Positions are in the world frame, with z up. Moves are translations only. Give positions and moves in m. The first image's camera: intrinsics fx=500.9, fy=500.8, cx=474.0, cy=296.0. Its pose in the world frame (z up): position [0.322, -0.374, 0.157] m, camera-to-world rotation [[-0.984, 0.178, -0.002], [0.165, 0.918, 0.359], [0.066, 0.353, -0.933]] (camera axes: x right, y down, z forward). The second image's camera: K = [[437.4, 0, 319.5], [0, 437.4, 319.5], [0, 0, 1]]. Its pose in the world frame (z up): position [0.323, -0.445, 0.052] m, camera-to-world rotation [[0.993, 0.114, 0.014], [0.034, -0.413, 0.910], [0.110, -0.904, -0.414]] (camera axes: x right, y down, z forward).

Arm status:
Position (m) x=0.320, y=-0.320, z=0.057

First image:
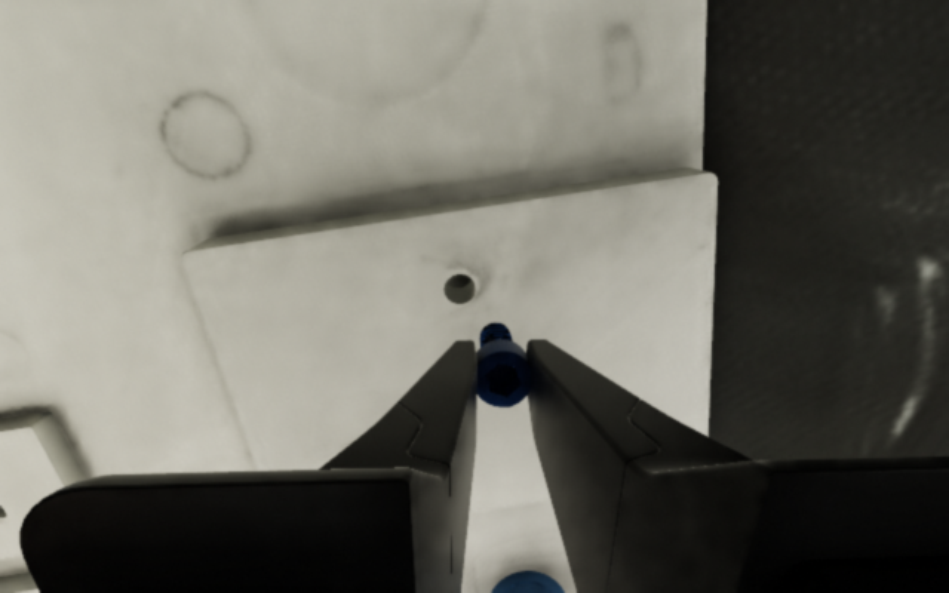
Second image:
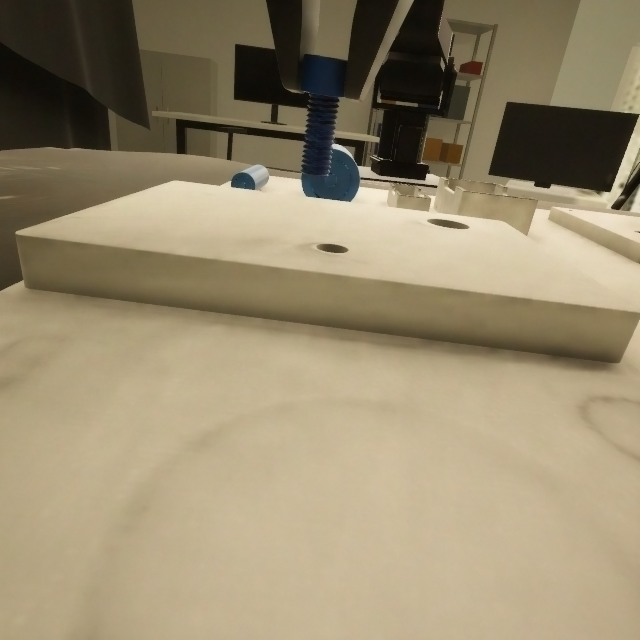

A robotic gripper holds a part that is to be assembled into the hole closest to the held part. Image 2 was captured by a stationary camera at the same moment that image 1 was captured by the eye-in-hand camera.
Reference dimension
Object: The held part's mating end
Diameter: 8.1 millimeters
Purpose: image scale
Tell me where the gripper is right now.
x=0.320, y=-0.320, z=0.057

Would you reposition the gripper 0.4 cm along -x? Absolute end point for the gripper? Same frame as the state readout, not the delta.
x=0.316, y=-0.320, z=0.057
